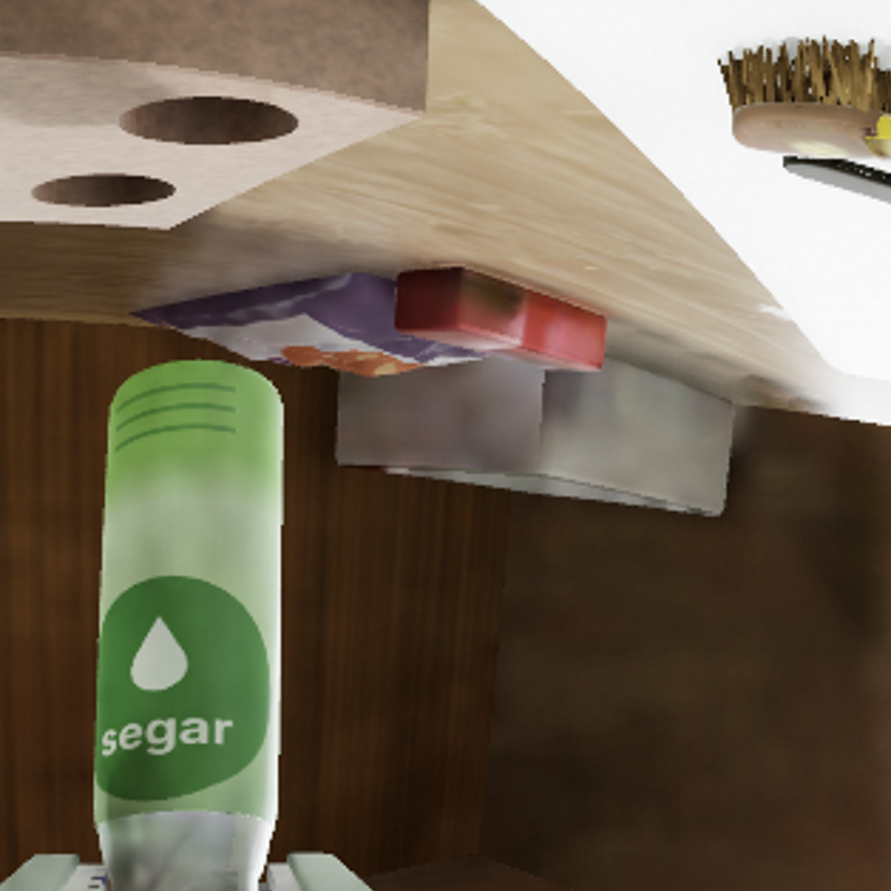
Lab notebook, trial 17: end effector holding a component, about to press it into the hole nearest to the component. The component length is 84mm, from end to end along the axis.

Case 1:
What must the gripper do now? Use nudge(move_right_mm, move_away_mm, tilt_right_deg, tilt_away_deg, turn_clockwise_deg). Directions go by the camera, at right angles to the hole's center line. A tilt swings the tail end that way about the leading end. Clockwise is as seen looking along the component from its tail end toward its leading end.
nudge(0.4, 8.8, -1, 27, 0)
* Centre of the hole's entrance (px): x=207, y=122
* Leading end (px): x=196, y=397
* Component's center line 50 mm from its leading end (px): x=193, y=802
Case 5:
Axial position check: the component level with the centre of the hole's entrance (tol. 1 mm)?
No
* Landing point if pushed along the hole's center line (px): x=205, y=100
